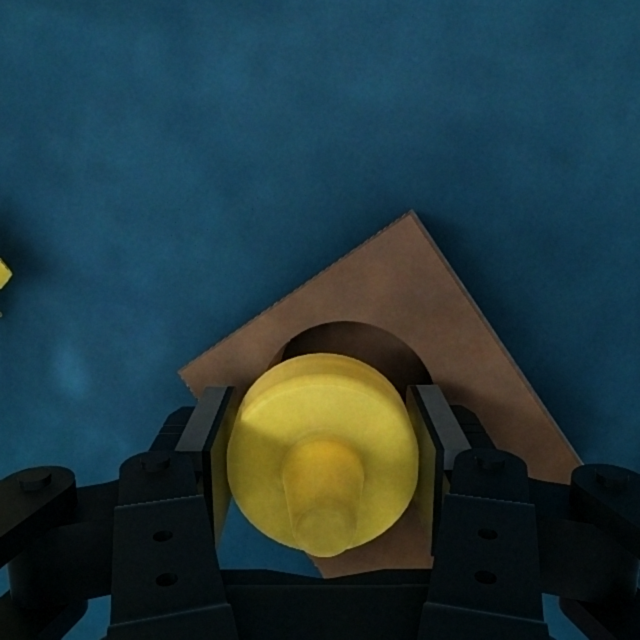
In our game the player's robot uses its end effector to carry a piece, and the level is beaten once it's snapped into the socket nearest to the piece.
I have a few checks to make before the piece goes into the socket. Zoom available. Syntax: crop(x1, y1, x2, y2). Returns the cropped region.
crop(160, 260, 510, 610)
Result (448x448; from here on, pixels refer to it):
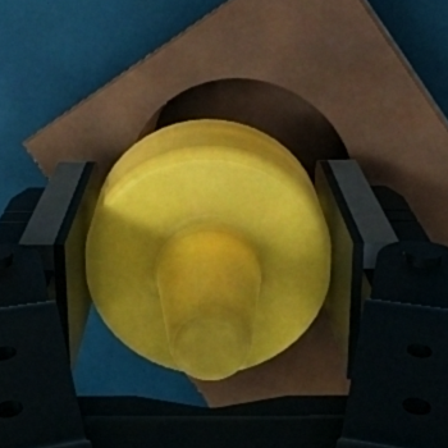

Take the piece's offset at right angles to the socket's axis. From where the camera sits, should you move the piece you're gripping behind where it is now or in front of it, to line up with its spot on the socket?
In front

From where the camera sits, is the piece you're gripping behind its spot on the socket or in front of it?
Behind

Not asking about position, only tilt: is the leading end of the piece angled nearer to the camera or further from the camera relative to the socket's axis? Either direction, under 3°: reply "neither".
neither

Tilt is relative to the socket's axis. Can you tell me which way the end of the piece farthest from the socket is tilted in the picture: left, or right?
Right

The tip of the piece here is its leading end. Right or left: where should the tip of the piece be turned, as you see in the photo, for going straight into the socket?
right

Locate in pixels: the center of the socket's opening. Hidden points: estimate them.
(239, 191)

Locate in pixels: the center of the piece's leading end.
(207, 226)

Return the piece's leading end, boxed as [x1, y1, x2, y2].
[95, 119, 319, 326]

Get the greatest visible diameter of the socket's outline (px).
231

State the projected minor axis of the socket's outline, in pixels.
218

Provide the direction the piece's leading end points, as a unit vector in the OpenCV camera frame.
[0.00, -0.25, 0.97]

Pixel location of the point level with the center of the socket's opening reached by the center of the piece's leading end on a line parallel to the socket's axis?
(216, 205)

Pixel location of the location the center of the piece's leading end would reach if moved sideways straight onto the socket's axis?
(231, 211)

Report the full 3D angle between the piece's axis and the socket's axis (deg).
10
